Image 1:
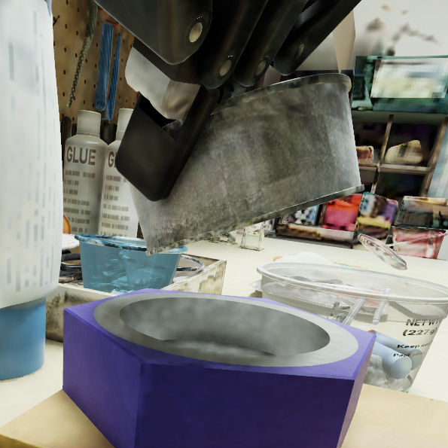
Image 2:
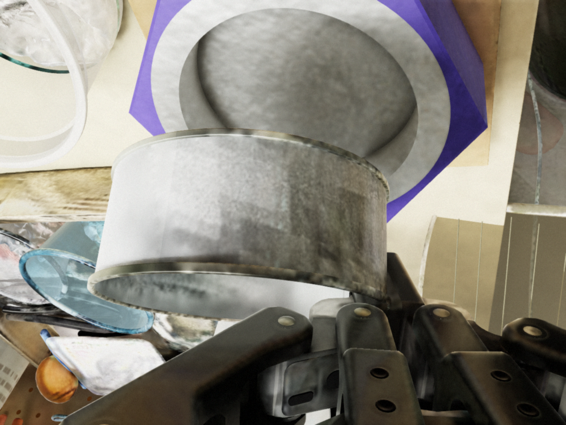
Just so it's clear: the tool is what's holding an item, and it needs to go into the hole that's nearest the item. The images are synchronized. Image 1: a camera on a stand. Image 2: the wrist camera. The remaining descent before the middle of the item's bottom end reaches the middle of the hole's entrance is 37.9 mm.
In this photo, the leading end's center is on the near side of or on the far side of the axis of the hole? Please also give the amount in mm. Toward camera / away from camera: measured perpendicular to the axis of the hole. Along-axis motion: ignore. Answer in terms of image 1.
far side, 5 mm
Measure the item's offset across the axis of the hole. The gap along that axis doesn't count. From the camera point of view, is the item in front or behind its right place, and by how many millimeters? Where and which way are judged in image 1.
Behind, 5 mm
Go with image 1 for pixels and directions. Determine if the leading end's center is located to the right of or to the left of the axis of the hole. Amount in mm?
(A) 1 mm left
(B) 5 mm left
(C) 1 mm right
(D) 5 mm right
D
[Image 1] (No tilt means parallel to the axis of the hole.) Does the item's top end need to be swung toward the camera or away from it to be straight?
The top end needs to be swung toward the camera.
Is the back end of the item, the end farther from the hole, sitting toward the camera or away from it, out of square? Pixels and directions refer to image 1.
Away from it
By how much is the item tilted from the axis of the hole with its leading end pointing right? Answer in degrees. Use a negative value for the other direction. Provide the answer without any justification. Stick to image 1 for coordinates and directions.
22
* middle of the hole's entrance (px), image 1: [222, 320]
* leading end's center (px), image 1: [249, 225]
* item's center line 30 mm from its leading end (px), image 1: [231, 144]
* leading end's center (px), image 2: [252, 190]
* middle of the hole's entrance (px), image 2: [294, 120]
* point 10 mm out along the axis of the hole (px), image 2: [289, 139]
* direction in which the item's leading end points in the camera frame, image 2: [0.06, -0.94, 0.32]
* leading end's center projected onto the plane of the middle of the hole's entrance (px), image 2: [276, 113]
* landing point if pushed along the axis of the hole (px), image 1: [234, 319]
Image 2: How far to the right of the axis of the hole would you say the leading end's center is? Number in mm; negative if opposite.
-7
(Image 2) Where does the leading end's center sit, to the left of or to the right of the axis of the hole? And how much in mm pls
left, 7 mm
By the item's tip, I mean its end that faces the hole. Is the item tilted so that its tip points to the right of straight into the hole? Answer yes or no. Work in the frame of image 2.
no
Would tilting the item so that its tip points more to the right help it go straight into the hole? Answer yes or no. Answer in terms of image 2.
yes
